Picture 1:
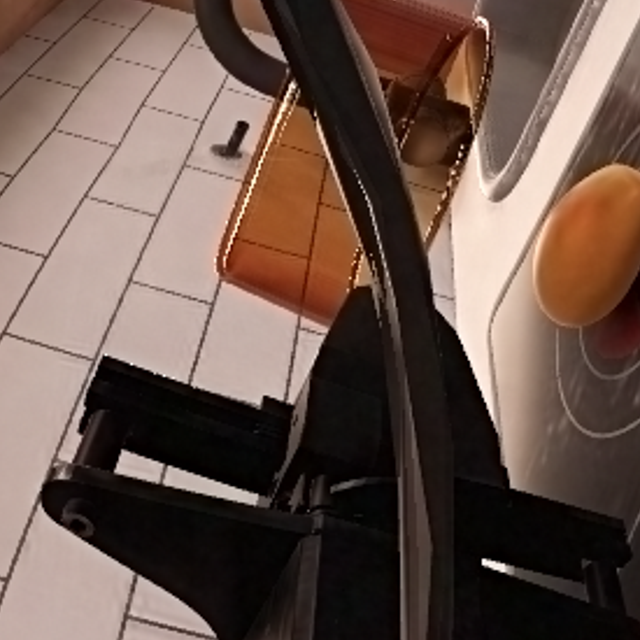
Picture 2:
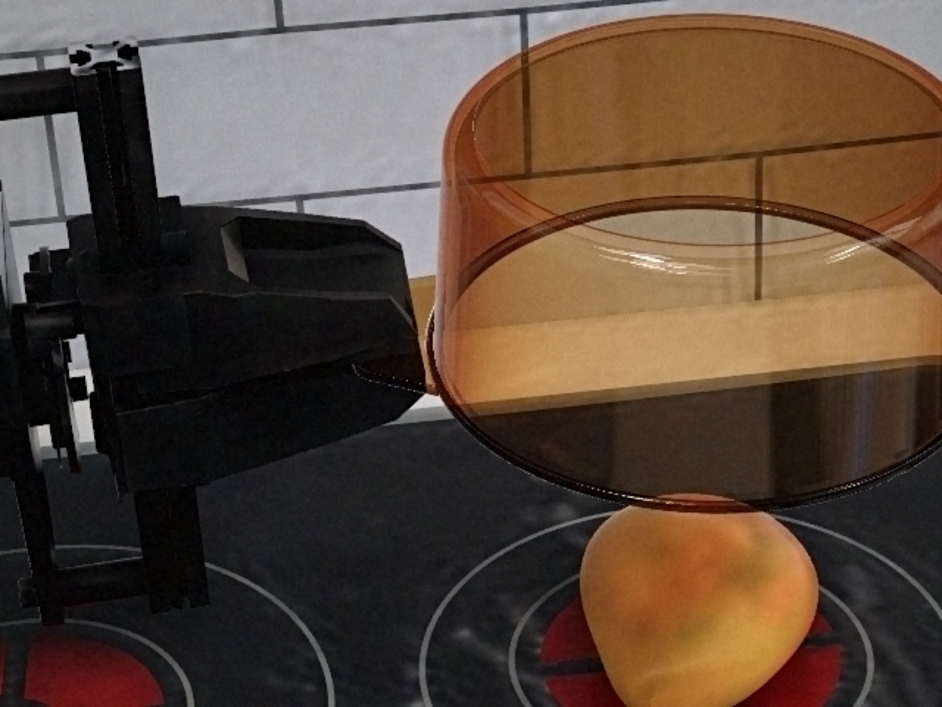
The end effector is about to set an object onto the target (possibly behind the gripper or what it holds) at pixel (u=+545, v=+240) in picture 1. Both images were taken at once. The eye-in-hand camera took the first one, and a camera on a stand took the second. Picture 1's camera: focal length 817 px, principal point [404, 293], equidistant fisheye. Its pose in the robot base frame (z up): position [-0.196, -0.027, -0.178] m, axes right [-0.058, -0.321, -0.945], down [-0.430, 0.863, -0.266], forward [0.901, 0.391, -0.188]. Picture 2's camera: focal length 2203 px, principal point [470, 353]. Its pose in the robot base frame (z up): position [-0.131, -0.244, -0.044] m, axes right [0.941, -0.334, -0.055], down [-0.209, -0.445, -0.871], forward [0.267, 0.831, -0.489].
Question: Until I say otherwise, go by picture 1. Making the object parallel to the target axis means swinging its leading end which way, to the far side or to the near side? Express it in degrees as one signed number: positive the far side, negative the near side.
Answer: -2
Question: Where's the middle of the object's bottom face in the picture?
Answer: [416, 179]
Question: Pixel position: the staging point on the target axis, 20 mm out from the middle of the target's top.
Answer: [472, 217]
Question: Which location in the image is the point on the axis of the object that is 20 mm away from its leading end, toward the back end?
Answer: [339, 149]
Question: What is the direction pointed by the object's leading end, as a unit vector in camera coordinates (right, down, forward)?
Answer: [0.91, 0.34, 0.23]
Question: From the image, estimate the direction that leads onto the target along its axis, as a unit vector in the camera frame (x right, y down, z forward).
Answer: [0.95, 0.27, 0.19]
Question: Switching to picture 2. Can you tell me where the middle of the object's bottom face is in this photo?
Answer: [703, 343]
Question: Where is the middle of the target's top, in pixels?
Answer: [684, 527]
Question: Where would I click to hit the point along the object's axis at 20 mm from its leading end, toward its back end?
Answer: [707, 231]
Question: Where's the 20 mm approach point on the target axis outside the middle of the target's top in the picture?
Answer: [683, 421]
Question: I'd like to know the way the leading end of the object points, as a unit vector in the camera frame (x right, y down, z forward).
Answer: [0.03, 0.83, 0.56]
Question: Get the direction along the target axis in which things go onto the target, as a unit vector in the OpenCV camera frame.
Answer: [0.05, 0.87, 0.49]
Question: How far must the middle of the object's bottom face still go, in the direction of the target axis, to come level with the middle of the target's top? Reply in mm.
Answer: 36.1 mm
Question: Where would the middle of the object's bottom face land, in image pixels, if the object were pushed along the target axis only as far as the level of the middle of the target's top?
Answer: [704, 538]
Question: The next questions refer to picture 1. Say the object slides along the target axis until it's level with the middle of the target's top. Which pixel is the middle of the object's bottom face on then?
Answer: [550, 222]
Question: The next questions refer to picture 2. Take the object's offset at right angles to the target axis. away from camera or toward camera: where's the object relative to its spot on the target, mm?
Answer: toward camera, 3.4 mm
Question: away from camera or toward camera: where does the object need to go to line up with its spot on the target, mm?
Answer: away from camera, 3.4 mm
